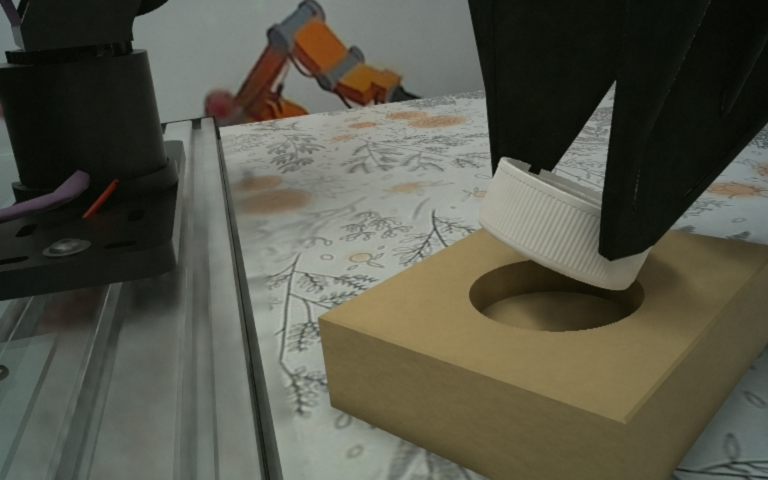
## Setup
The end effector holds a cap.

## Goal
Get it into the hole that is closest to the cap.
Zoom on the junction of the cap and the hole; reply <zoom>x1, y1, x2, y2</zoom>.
<zoom>350, 90, 720, 460</zoom>
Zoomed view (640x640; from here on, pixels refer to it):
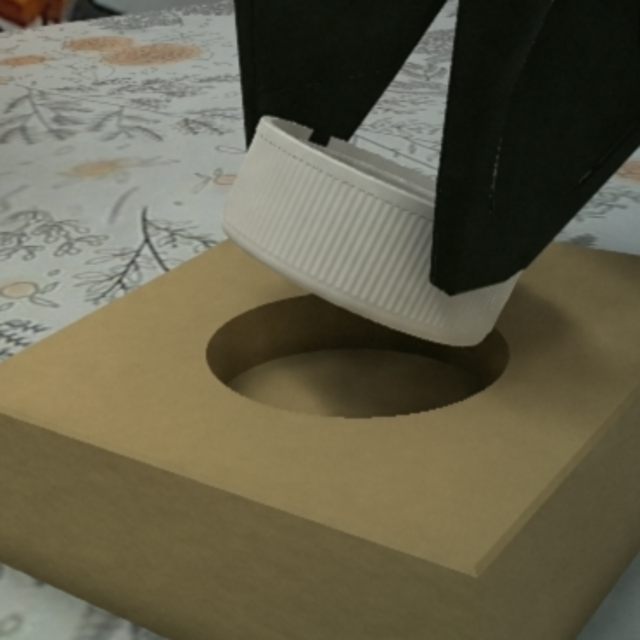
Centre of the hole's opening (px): x=353, y=347
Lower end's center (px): x=346, y=282
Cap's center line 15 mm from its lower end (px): x=393, y=184
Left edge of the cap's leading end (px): x=217, y=224
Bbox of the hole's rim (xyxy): [206, 291, 508, 417]
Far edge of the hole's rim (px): x=351, y=291
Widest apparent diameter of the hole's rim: 302 px
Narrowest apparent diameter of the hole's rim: 127 px
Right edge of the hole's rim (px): x=508, y=347
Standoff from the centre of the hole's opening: 8.8 mm
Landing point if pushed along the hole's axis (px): x=347, y=338
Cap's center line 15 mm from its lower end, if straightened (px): x=344, y=179

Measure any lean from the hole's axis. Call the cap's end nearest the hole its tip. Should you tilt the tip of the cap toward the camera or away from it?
away

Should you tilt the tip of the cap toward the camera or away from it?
away

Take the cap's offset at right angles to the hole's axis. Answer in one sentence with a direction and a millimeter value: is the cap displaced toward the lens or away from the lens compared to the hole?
It is displaced 2.9 mm away from the lens.

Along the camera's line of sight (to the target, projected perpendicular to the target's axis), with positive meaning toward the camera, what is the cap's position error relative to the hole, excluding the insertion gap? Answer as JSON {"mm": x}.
{"mm": -2.9}

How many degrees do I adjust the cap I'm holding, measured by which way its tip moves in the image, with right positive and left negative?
26°

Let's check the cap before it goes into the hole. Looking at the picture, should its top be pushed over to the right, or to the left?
Left
